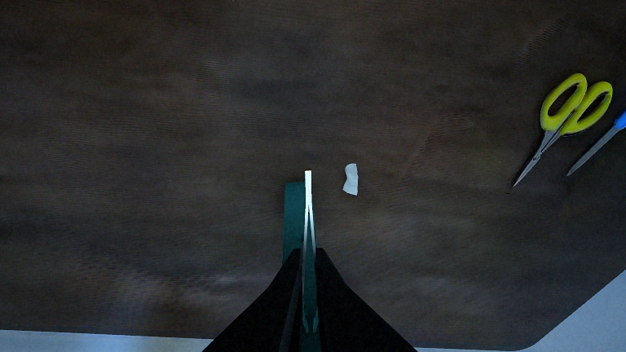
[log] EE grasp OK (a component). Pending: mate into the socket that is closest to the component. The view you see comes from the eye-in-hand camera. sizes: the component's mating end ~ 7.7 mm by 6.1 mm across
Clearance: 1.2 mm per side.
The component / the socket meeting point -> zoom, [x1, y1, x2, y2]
[250, 242, 360, 352]
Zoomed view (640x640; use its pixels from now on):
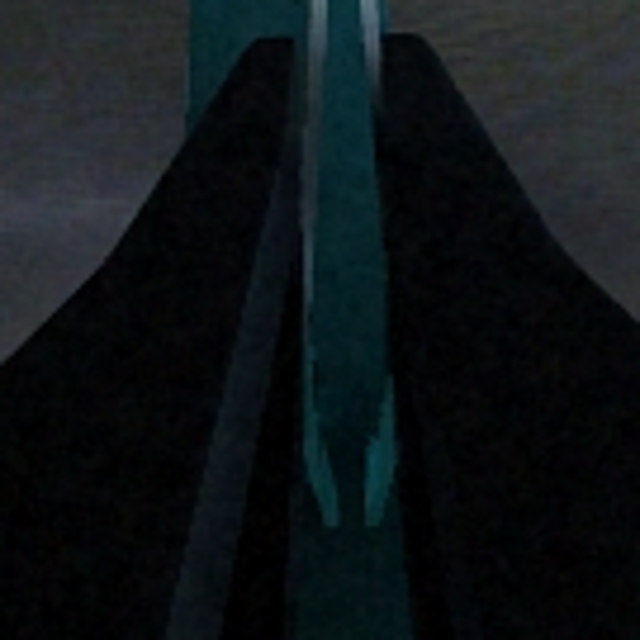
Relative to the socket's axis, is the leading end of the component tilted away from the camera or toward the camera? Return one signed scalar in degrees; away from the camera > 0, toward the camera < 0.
-8
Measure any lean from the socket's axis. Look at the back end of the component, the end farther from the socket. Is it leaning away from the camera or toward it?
Away
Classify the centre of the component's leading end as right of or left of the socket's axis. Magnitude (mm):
right, 3.1 mm
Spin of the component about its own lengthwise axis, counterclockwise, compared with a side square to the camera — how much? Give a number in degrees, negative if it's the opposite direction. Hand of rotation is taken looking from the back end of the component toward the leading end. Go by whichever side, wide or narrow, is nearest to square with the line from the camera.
1
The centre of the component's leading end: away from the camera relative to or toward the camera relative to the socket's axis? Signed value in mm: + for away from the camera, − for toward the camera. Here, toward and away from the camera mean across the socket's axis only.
-10.5
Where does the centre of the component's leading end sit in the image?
(352, 511)
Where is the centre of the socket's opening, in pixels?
(314, 435)
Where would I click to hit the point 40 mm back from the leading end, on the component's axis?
(344, 129)
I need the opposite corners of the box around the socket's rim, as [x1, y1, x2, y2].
[256, 385, 374, 488]
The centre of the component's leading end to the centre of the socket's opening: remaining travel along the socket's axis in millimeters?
7.5 mm
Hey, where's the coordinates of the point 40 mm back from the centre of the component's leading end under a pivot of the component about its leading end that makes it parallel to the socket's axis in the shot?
(351, 197)
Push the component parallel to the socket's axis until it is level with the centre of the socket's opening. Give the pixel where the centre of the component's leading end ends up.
(352, 558)
